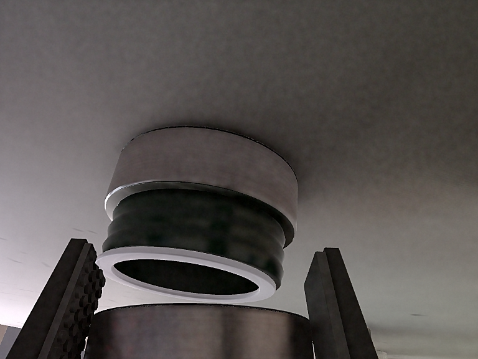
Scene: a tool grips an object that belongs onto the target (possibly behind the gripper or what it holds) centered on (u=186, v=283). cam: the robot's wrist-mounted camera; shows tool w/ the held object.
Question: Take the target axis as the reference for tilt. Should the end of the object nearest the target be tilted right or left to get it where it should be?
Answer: right
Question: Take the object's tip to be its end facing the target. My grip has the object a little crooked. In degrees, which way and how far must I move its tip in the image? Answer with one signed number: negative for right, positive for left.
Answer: -5.7°
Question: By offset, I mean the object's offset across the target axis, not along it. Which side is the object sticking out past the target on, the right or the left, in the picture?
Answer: right
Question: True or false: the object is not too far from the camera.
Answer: False
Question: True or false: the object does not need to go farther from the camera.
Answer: True
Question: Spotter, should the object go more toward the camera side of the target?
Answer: Yes
